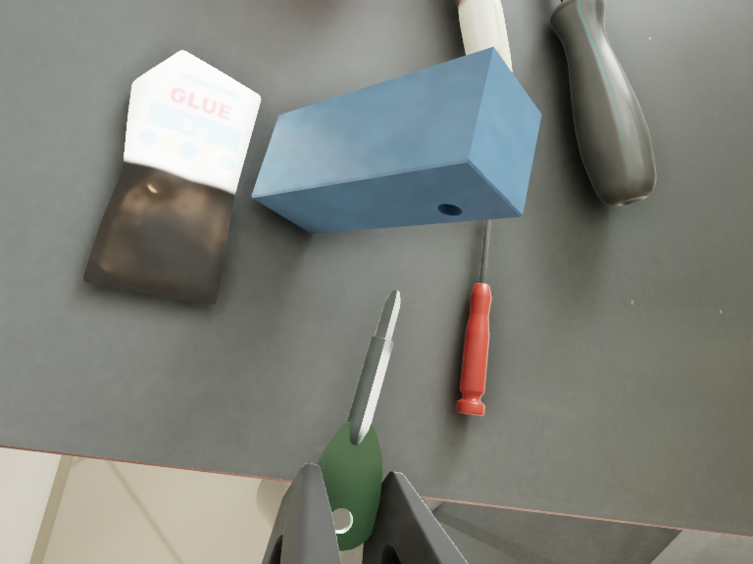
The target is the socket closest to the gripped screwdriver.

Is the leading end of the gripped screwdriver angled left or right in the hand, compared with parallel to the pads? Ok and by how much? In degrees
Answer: right, 1°
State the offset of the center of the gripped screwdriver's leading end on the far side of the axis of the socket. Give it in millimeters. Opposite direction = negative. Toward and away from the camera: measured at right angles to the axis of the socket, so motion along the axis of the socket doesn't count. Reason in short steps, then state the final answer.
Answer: Leading end at (396, 290), socket at (449, 209)
Gap along the axis ≈ 23.6 mm
Pushed straight in, it lands at (417, 205)
Its miss has a component of 2.6 px away from the camera
Scale that way ≈ 1.62 px/mm
Offset = 2.6 / 1.62 = 1.6 mm
Answer: 1.6
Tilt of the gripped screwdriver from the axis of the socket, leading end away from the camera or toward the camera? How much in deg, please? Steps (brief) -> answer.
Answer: If it were straight, the gripped screwdriver would be seen about 75° from end-on
It's seen about 79° from end-on
Its rear end leans 79 - 75 = 4° away from the camera, so its leading end points toward the camera
Answer: toward, 4°
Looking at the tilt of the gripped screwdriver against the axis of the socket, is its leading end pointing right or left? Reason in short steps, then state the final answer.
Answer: Leading end at (396, 290)
50 mm back along its center line: (337, 495)
If it were straight, that would be at (343, 499)
The difference has a component of 7.7 px left
At about 4.42 px/mm, that's 7.7 / 4.42 = 1.7 mm
Its rear end leans asin(1.7 / 50) = 2° that way, so its leading end points right
Answer: right
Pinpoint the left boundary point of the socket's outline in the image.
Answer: (437, 207)
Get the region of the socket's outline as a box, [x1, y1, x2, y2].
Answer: [437, 203, 462, 215]
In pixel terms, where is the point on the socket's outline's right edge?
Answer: (462, 212)
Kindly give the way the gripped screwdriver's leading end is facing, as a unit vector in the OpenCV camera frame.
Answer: [0.28, -0.94, 0.20]
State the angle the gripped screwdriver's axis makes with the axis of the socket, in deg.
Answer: 4°
